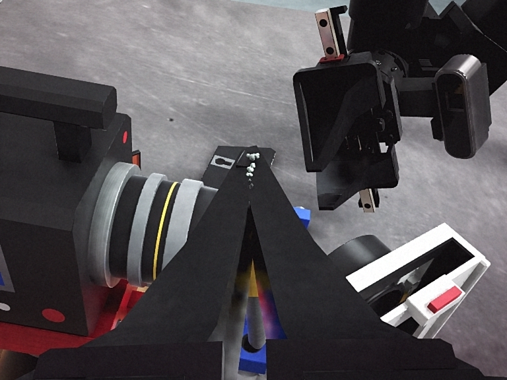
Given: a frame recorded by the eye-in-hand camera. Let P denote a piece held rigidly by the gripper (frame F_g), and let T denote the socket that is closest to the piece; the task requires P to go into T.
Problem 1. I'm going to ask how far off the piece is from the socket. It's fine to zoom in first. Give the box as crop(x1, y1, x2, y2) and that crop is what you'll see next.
crop(220, 260, 340, 380)
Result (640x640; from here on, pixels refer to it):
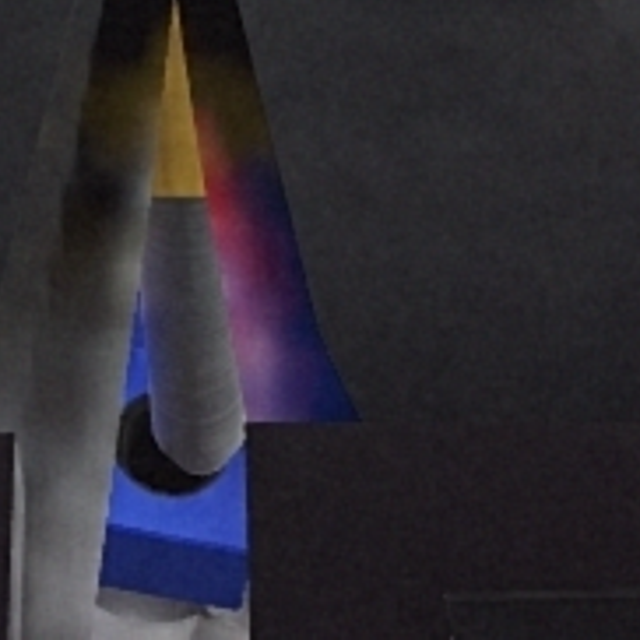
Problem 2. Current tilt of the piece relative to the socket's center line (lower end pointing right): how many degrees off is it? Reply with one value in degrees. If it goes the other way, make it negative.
8
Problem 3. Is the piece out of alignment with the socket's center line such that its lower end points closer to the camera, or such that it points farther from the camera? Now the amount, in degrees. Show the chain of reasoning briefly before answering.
Lower end at (201, 449)
50 mm back along its center line: (180, 101)
If it were straight, that would be at (316, 25)
The difference has a component of 97.8 px closer to the camera
At about 13.0 px/mm, that's 97.8 / 13.0 = 7.5 mm
Its tail end leans asin(7.5 / 50) = 9° that way, so its lower end points farther from the camera
So: Farther, 9 deg
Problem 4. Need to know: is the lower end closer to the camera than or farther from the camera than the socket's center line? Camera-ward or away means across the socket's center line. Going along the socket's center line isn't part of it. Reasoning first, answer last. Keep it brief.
Lower end at (201, 449), socket at (170, 443)
Gap along the axis ≈ 12.0 mm
Pushed straight in, it lands at (179, 530)
Its miss has a component of 81.6 px closer to the camera
Scale that way ≈ 11.6 px/mm
Offset = 81.6 / 11.6 = 7.0 mm
So: Closer
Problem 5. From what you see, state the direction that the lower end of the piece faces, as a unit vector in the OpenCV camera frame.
[0.03, 0.65, 0.76]
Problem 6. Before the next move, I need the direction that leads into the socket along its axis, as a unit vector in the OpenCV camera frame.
[-0.13, 0.73, 0.68]
